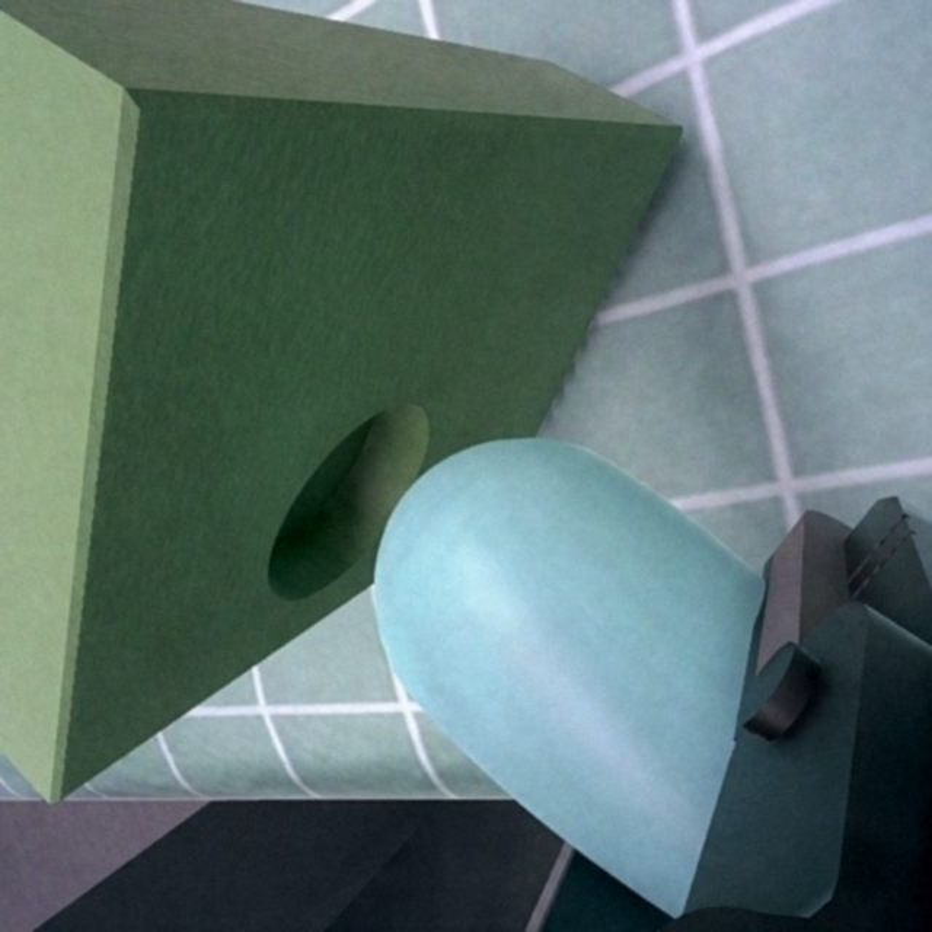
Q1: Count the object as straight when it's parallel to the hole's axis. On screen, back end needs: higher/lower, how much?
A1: Higher, 4°
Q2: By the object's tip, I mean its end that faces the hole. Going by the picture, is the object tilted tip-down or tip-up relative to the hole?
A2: tip-up
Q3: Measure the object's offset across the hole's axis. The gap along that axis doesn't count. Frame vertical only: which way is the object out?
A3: Toward the top
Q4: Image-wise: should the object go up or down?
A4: Down
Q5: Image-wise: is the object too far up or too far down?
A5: Too far up
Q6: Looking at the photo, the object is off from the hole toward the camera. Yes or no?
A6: Yes
